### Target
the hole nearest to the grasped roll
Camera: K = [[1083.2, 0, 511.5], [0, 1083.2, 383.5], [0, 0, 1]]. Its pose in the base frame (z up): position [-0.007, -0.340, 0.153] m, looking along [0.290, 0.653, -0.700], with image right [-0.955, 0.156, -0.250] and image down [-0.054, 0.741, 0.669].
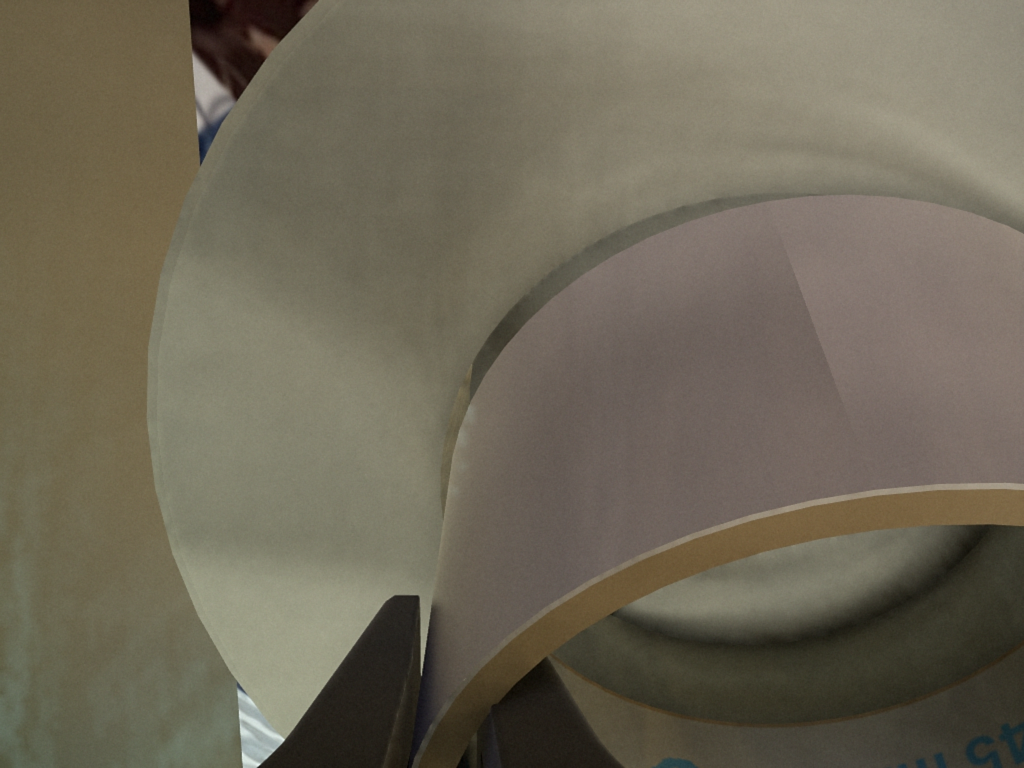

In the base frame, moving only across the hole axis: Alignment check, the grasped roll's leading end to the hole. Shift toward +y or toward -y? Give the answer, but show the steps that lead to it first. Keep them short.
Move to the right ≈ -3.8 mm, along [-0.97, -0.13, -0.22]
Move away from the viewer ≈ 4.8 mm, along [-0.19, 0.95, 0.26]
y: -3.8 × -0.13 + 4.8 × 0.95 = 5.1 mm
So: +y
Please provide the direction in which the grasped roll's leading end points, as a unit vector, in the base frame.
[0.23, 0.14, -0.96]
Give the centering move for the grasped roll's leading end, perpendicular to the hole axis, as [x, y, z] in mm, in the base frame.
[2.8, 5.0, 2.1]
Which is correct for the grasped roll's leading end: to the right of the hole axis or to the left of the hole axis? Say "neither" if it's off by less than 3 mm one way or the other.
Right
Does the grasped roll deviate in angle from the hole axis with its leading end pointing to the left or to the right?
Left
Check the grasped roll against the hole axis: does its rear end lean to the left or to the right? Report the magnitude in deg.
2° right
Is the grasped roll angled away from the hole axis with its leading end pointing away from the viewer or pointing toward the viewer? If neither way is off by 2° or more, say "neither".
Toward
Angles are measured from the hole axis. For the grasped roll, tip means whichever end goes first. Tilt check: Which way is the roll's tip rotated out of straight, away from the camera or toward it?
The tip is rotated 10° toward the camera.
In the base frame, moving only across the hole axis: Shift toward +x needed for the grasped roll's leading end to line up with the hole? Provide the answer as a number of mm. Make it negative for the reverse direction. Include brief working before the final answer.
Move to the right ≈ -3.8 mm, along [-0.97, -0.13, -0.22]
Move away from the viewer ≈ 4.8 mm, along [-0.19, 0.95, 0.26]
x: -3.8 × -0.97 + 4.8 × -0.19 = 2.8 mm
So: +2.8
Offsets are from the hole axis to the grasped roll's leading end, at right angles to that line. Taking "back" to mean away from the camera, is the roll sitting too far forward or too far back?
too far forward
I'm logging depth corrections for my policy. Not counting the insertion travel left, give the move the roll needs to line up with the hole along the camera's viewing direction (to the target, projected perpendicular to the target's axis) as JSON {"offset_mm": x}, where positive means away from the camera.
{"offset_mm": 4.8}
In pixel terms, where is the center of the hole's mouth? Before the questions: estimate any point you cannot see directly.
(760, 511)
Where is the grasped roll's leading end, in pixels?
(793, 515)
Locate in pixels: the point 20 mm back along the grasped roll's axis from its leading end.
(826, 641)
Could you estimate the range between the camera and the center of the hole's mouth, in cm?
14.6 cm
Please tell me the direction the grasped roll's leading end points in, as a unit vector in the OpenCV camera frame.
[0.04, -0.56, 0.83]
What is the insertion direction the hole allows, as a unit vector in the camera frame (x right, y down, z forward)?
[0.11, -0.42, 0.90]
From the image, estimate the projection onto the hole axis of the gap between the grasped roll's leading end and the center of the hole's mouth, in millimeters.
9.9
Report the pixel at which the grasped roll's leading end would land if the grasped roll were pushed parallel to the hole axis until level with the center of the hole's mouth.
(784, 474)
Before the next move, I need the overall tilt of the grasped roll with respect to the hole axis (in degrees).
10
